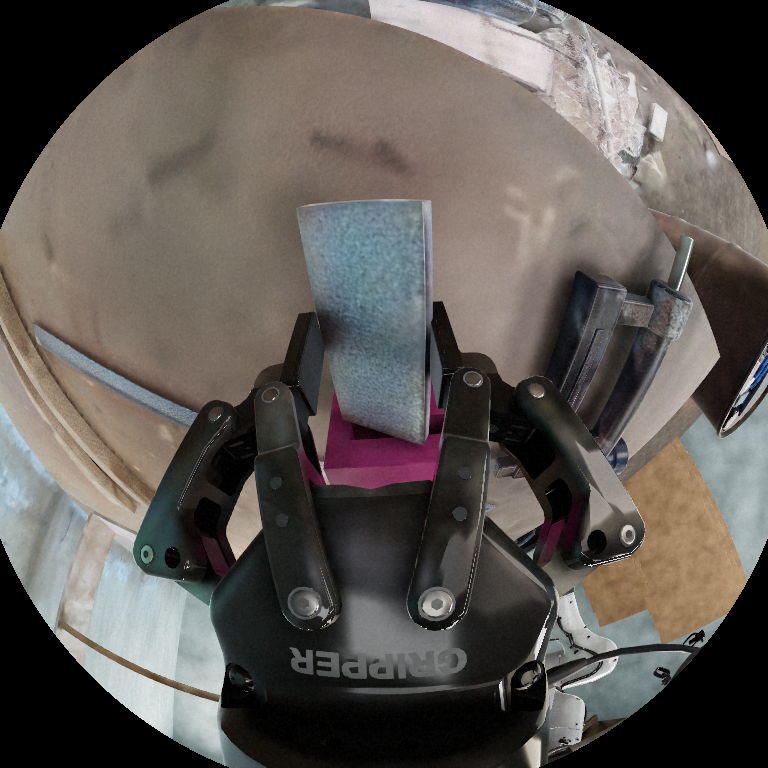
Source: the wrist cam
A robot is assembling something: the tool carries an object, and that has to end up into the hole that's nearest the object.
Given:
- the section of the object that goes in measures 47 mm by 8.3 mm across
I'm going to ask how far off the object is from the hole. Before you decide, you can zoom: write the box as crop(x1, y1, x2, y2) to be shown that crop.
crop(180, 100, 550, 470)
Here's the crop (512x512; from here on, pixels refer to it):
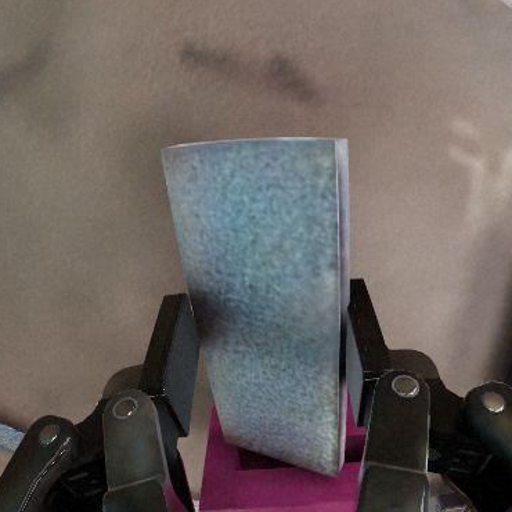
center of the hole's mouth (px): (303, 452)
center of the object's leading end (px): (282, 452)
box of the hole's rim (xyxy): [234, 434, 374, 470]
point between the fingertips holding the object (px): (264, 306)
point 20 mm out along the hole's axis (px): (301, 414)
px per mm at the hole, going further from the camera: 2.0
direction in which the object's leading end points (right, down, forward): [0.07, 0.76, 0.65]
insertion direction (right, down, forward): [0.07, 0.76, 0.64]
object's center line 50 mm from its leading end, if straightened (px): (270, 340)
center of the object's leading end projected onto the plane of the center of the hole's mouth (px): (282, 454)
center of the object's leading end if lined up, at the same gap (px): (303, 450)
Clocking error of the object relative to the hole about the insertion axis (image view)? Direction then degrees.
CW 27 deg
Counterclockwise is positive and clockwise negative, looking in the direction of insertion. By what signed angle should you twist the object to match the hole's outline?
+27°
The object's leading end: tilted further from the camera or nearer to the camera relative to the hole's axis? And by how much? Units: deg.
0 degrees
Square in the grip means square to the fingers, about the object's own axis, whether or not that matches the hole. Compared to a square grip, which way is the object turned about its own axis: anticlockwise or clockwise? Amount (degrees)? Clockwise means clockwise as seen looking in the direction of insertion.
clockwise, 27 degrees
